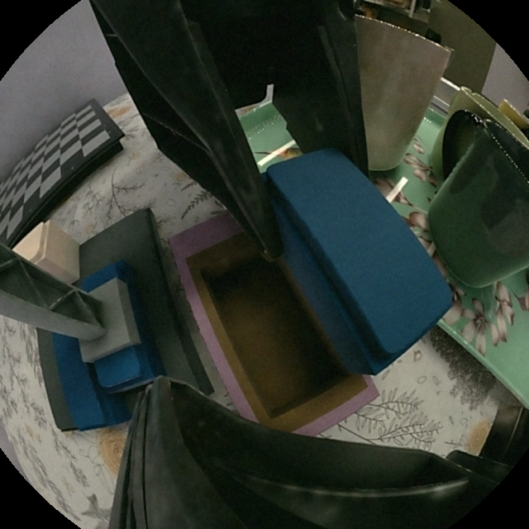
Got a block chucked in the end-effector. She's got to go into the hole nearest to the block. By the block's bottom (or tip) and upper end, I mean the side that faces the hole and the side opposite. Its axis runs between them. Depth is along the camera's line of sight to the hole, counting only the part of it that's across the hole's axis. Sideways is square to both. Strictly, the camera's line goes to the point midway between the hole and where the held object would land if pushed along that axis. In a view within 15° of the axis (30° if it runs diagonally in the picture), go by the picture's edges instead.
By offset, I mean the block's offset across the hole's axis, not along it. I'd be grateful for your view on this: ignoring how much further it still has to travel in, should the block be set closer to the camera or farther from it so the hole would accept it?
closer

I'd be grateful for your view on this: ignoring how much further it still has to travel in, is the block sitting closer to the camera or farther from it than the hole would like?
farther

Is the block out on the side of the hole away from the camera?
Yes

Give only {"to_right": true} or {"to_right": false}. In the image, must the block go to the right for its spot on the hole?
{"to_right": false}

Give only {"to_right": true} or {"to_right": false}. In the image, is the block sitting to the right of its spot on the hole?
{"to_right": true}

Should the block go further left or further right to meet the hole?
left
